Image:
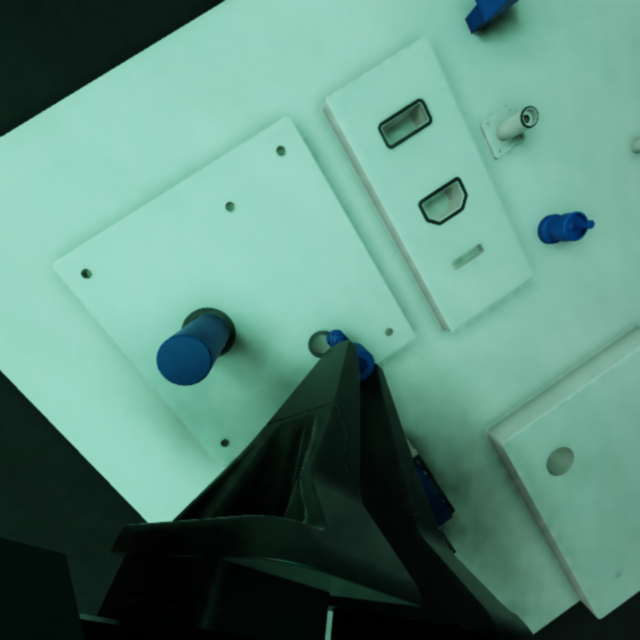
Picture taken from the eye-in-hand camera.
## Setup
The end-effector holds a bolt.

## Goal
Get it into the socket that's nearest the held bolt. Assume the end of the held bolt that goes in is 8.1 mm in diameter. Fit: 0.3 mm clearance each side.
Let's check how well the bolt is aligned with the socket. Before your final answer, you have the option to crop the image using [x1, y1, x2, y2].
[270, 280, 370, 380]
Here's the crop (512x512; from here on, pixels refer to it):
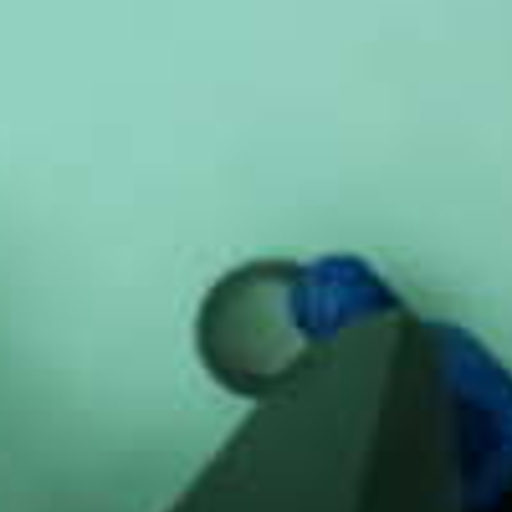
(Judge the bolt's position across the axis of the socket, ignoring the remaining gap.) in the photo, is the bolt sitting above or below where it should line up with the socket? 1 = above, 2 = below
1
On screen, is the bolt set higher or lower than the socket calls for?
higher
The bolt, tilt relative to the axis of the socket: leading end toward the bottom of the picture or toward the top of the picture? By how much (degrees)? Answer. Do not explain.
up, 9.2°
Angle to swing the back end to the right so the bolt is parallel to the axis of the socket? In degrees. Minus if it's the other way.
-6.3
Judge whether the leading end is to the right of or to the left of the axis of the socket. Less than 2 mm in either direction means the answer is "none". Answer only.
right
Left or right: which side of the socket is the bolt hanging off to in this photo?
right
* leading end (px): [332, 294]
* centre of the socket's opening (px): [267, 329]
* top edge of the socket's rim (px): [267, 280]
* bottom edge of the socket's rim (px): [267, 378]
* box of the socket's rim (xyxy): [218, 281, 315, 378]
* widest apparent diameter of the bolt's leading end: 95 px
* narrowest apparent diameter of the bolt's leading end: 83 px
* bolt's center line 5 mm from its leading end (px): [350, 316]
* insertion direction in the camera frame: [-0.15, -0.17, 0.97]
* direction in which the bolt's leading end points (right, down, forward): [-0.26, -0.32, 0.91]
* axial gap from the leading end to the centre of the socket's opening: 4.3 mm
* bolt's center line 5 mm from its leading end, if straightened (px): [344, 308]
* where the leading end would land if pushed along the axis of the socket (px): [322, 283]
